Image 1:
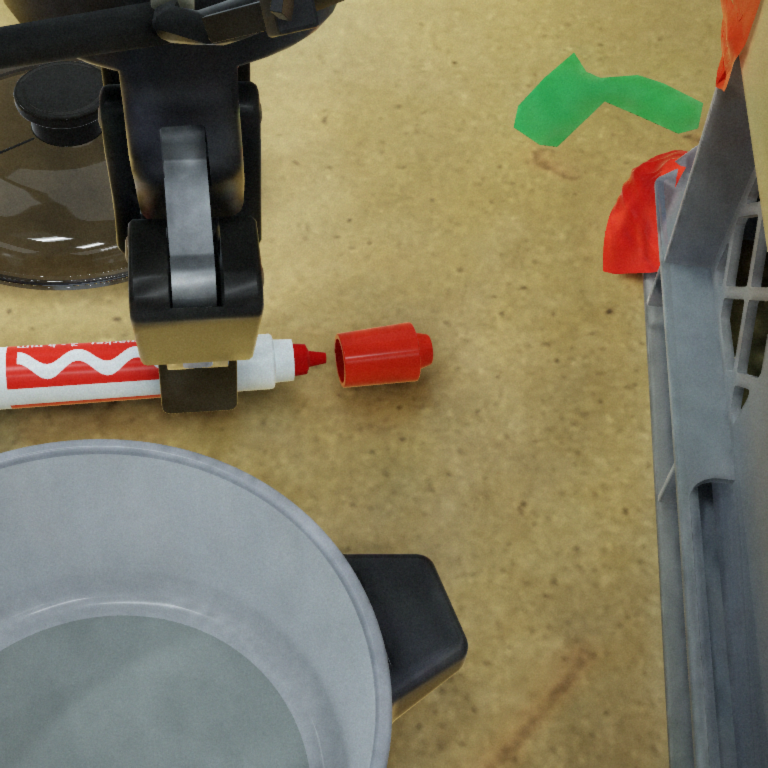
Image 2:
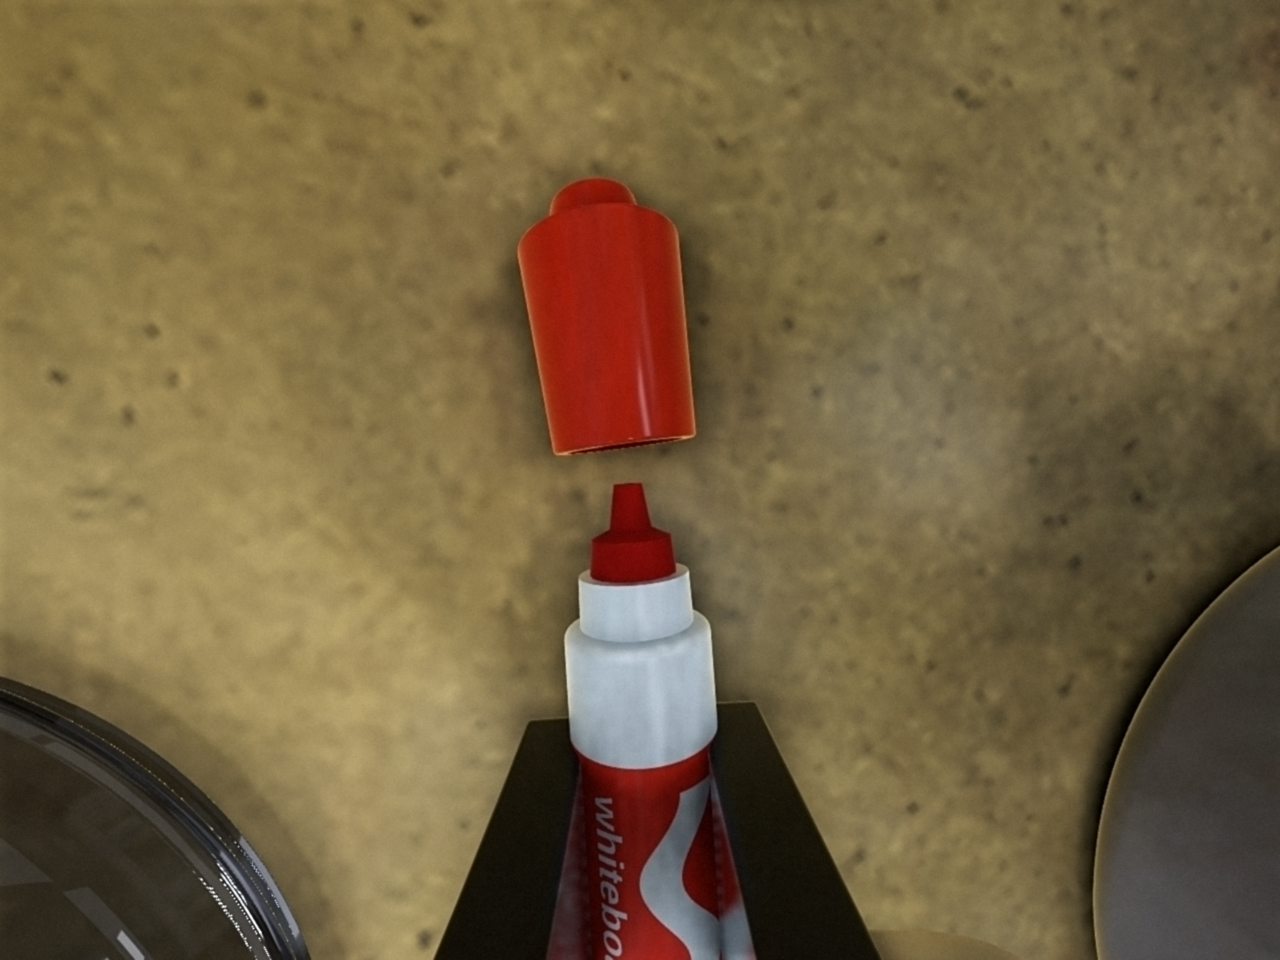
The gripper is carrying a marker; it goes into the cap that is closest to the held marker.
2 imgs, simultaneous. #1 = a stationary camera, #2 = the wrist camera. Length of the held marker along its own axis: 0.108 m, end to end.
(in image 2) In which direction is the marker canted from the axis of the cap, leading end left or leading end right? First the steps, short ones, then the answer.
Leading end at [627, 483]
50 mm back along its center line: [657, 919]
If it were straight, that would be at [685, 907]
The difference has a component of 28.9 px left
At about 8.66 px/mm, that's 28.9 / 8.66 = 3.3 mm
Its rear end leans asin(3.3 / 50) = 4° that way, so its leading end points right
Final answer: right
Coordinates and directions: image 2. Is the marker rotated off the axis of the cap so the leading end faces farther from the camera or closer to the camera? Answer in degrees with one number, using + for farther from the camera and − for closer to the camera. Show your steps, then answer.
If it were straight, the marker would be seen about 93° from end-on
It's seen about 91° from end-on
Its rear end leans 93 - 91 = 2° closer to the camera, so its leading end points farther from the camera
Final answer: 2
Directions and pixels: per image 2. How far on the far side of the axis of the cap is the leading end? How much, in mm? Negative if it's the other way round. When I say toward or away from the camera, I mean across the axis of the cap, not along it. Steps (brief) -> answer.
Image 2: leading end at [627, 483], cap at [625, 445]
Image 1: leading end at [325, 357], cap at [339, 360]
Let g be the gap along the axis, d the offset away from image 2's camera, and s the offset to the right in image 2
s ≈ -0.3 mm
In image 2 it looks 4.2 mm out along the axis: 1.0 g + 0.04 d = 4.2
In image 1 it looks -1.4 mm across the axis (down is positive): 0.66 d + 0.75 s = -1.4
Solving: g = 4.3 mm, d = -1.8 mm
Final answer: -1.8
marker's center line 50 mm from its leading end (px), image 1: [155, 368]
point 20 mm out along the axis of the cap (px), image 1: [273, 369]
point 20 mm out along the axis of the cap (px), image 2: [648, 614]
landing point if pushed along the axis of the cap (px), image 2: [622, 445]
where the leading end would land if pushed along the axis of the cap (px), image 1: [339, 356]
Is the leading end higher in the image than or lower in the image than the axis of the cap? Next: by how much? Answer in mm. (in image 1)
higher, 1.4 mm
